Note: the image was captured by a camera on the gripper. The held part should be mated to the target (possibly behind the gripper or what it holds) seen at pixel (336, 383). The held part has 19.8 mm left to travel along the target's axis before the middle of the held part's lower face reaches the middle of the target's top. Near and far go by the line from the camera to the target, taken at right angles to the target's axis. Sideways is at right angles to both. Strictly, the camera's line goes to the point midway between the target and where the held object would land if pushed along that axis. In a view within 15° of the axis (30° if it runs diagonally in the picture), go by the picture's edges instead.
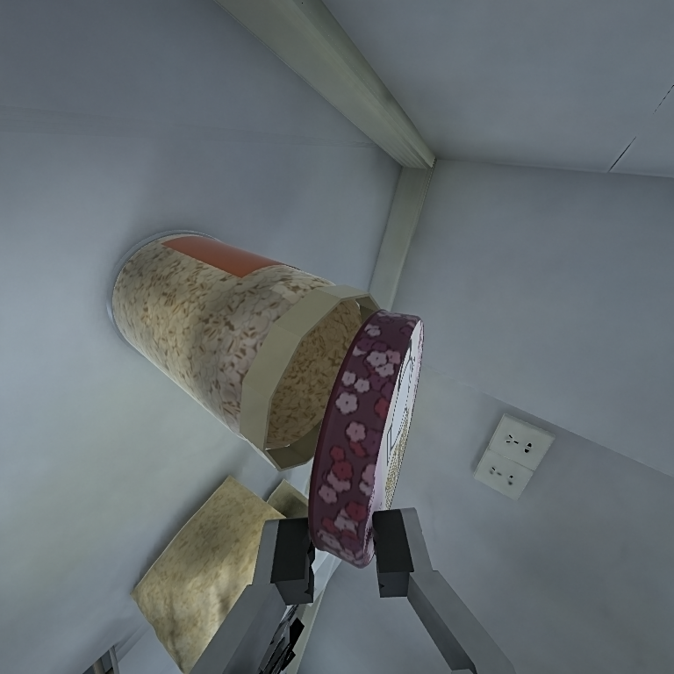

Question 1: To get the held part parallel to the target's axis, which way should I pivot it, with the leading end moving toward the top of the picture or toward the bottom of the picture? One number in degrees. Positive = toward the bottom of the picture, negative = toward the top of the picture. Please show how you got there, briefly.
Leading end at x=362, y=418
10 mm back along its center line: x=382, y=424
If it were straight, that would be at x=380, y=429
The difference has a component of 5.3 px toward the top of the picture
At about 2.26 px/mm, that's 5.3 / 2.26 = 2.3 mm
Its tail end leans asin(2.3 / 10) = 13° that way, so its leading end points toward the bottom of the picture
Answer: -13
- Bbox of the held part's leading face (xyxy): [305, 308, 391, 548]
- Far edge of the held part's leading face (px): x=379, y=426
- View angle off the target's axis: 67 deg
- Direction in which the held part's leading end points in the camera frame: [-0.91, -0.18, 0.38]
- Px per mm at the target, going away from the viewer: 0.8
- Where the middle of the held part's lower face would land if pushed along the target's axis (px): x=328, y=398
